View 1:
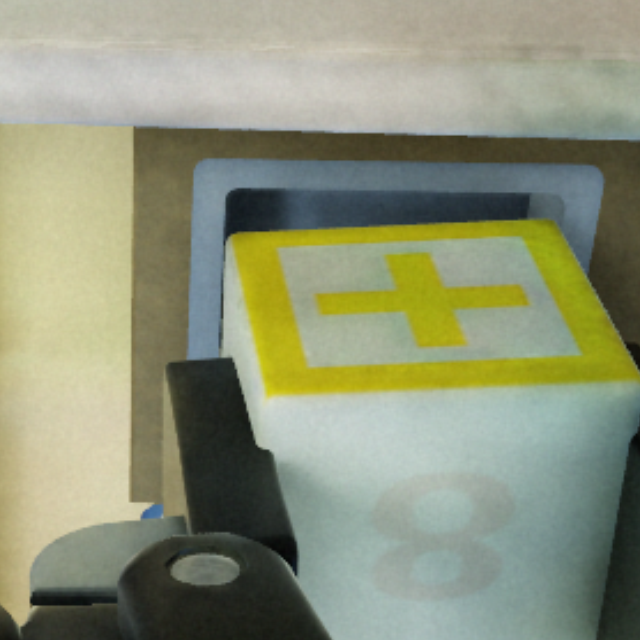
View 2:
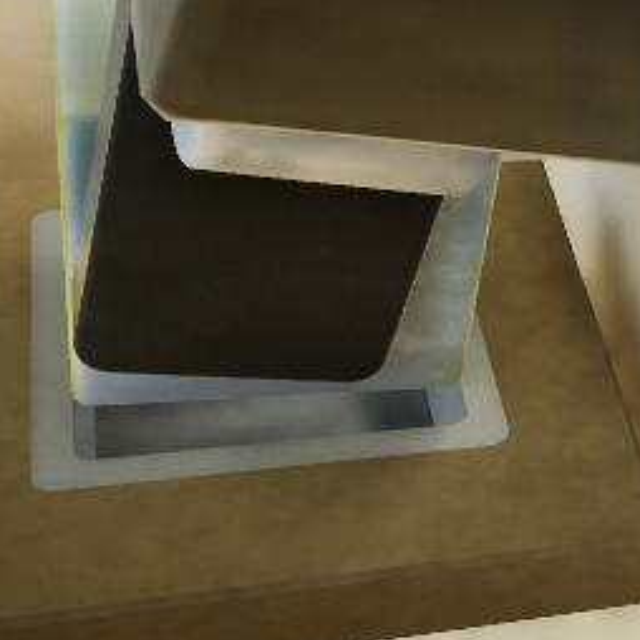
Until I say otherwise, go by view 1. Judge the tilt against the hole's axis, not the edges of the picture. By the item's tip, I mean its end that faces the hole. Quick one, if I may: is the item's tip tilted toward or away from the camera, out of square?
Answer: Away

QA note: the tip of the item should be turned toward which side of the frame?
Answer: Right

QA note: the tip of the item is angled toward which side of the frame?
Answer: Left
